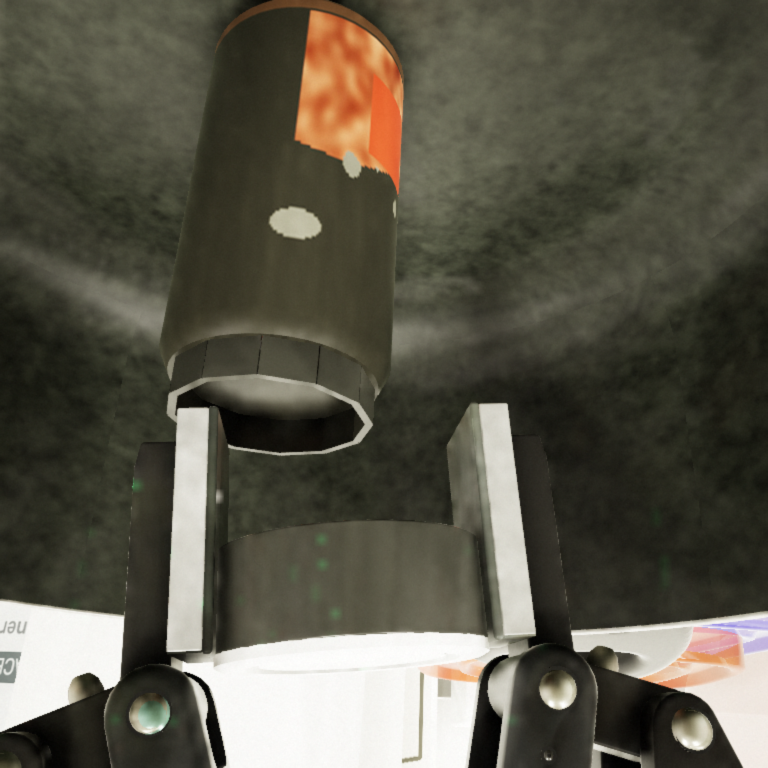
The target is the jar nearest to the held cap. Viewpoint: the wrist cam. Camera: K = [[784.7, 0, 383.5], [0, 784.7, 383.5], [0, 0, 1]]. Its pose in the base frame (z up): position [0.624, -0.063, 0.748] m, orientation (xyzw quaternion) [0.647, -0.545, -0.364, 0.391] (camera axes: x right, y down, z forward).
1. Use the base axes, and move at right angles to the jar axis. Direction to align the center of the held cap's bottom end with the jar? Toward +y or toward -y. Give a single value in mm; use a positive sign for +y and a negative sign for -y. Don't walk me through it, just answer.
14.7
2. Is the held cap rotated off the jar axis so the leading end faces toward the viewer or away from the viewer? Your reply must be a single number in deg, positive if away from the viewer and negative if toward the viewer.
-1
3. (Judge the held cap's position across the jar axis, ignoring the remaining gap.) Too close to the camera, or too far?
Too close.
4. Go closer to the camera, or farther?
Farther.
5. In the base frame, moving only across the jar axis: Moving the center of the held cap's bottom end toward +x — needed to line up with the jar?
no
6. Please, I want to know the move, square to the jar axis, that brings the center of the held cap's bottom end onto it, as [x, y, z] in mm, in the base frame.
[-3.9, 14.7, 0.0]
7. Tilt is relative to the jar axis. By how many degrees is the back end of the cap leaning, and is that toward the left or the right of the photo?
6°, toward the right.
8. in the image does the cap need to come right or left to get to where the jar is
left
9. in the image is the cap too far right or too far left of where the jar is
too far right
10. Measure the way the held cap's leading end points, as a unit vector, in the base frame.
[0.02, 0.11, -0.99]
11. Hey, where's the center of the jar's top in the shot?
(269, 419)
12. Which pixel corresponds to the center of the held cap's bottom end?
(347, 551)
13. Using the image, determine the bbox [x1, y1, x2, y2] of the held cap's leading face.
[214, 518, 476, 575]
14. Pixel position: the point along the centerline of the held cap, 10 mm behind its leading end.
(350, 616)
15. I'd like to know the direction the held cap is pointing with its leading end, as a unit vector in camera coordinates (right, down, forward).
[-0.07, -0.92, 0.40]
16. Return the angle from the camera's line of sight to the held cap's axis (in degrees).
78°
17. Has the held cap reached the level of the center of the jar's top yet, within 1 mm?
no
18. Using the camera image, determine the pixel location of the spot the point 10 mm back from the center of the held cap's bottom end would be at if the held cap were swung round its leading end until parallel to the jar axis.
(343, 616)
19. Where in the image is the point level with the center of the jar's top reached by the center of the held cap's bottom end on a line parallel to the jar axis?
(356, 419)
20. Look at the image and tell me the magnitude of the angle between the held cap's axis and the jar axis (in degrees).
7°
